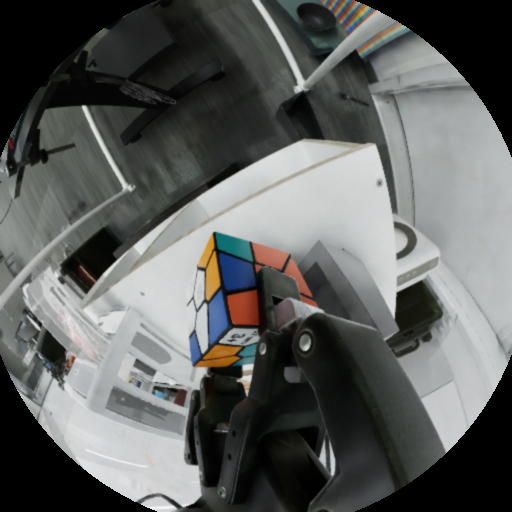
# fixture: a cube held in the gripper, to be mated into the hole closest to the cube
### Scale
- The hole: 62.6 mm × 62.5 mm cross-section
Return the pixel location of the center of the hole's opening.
[307, 318]

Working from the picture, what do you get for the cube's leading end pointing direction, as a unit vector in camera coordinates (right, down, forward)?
[0.83, 0.21, 0.52]

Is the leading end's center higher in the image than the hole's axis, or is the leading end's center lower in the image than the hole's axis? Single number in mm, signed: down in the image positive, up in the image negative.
-6

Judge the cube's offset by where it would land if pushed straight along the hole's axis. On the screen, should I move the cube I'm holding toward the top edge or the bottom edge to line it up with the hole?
bottom

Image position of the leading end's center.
[280, 309]

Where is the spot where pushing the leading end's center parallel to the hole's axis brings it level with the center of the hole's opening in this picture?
[304, 310]

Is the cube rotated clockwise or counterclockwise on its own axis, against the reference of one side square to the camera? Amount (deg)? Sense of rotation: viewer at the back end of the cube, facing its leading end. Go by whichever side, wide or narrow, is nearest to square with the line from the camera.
counterclockwise, 34 deg

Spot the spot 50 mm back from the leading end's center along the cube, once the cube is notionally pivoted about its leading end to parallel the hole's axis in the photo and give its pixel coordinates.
[212, 304]

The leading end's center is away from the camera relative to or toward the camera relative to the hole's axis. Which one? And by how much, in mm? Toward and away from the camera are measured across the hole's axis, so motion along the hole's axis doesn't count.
away, 3 mm

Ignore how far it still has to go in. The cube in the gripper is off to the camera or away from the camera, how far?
Away from the camera, 3 mm.

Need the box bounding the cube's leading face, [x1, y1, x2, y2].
[251, 252, 328, 362]

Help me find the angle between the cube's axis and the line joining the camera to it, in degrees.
49 deg

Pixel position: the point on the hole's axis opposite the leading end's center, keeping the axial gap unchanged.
[283, 318]

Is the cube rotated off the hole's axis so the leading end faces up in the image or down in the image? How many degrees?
0 deg

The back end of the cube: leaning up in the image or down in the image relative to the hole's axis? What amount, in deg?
0 deg

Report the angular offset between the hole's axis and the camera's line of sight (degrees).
41 deg

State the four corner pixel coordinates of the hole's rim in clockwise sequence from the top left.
[316, 261], [358, 332], [295, 369], [272, 307]

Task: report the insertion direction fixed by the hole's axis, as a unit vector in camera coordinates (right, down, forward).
[0.83, 0.20, 0.52]

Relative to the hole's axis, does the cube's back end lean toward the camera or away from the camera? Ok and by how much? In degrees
0 deg
